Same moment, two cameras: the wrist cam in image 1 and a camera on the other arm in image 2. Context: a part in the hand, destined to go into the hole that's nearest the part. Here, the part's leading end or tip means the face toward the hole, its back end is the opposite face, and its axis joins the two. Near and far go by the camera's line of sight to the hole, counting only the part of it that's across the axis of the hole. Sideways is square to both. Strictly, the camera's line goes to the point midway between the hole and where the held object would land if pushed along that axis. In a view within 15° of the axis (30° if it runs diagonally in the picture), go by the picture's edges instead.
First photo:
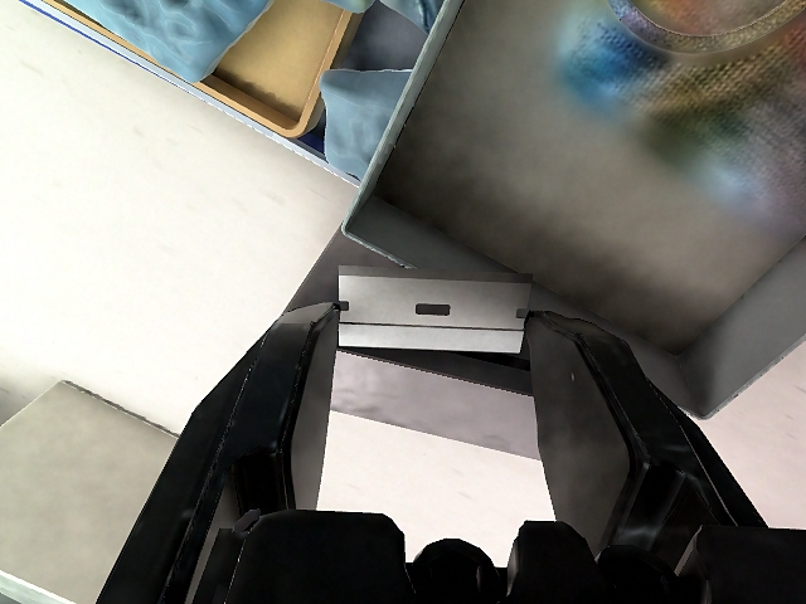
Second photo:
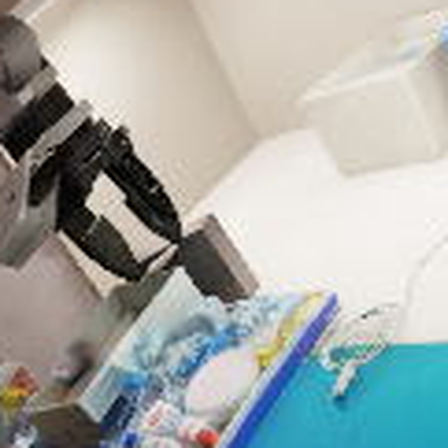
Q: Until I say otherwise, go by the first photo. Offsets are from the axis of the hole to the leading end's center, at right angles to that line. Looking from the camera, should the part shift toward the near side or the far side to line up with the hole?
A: Far side
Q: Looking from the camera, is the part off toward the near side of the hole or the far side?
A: Near side
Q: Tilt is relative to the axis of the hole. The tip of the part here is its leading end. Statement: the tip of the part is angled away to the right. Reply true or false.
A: true
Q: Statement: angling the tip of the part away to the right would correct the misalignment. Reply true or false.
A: false
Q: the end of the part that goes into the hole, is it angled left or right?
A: right
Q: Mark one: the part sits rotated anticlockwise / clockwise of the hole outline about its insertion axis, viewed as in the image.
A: anticlockwise
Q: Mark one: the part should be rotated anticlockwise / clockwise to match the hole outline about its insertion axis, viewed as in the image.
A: clockwise
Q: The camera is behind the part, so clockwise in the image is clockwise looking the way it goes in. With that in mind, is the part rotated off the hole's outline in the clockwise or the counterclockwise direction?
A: It's rotated off in the counterclockwise direction.
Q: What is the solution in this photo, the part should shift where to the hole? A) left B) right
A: B
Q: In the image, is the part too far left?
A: Yes
